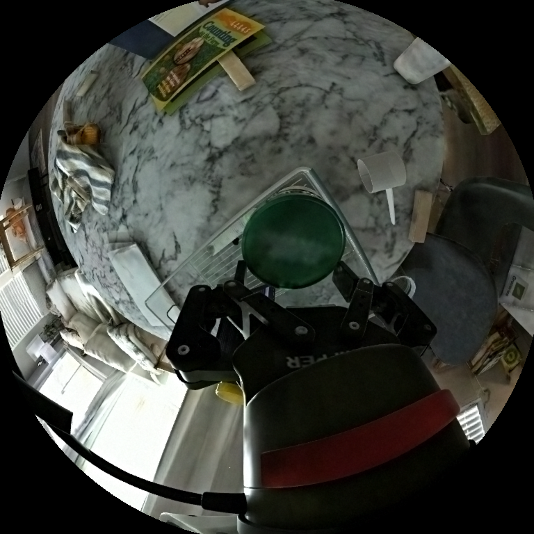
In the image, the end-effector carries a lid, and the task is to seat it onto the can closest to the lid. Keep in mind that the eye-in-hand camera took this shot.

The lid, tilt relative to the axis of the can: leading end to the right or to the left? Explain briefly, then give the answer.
Leading end at (294, 245)
10 mm back along its center line: (296, 251)
If it were straight, that would be at (294, 249)
The difference has a component of 2.8 px to the right
At about 1.28 px/mm, that's 2.8 / 1.28 = 2.2 mm
Its back end leans asin(2.2 / 10) = 13° that way, so its leading end points to the left
=> Left

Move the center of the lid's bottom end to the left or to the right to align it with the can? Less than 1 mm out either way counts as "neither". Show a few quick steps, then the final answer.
Leading end at (294, 245), can at (295, 230)
Gap along the axis ≈ 45.4 mm
Pushed straight on, it lands at (296, 228)
Its miss has a component of 0.2 px to the right
Scale that way ≈ 0.96 px/mm
Offset = 0.2 / 0.96 = 0.2 mm
=> neither

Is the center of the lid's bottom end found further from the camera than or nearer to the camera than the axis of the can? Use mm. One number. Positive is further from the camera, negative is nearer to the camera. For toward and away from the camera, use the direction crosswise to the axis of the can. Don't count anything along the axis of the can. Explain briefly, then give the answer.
Leading end at (294, 245), can at (295, 230)
Gap along the axis ≈ 45.4 mm
Pushed straight on, it lands at (296, 228)
Its miss has a component of 1.5 px nearer to the camera
Scale that way ≈ 0.91 px/mm
Offset = 1.5 / 0.91 = 1.6 mm
=> -1.6

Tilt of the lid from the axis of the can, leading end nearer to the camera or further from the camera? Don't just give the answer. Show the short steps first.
Leading end at (294, 245)
10 mm back along its center line: (296, 251)
If it were straight, that would be at (294, 249)
The difference has a component of 1.0 px further from the camera
At about 1.17 px/mm, that's 1.0 / 1.17 = 0.9 mm
Its back end leans asin(0.9 / 10) = 5° that way, so its leading end points nearer to the camera
=> Nearer
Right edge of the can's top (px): (336, 235)
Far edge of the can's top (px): (291, 266)
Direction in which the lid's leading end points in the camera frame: [-0.04, -0.57, 0.82]
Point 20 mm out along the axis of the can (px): (295, 236)
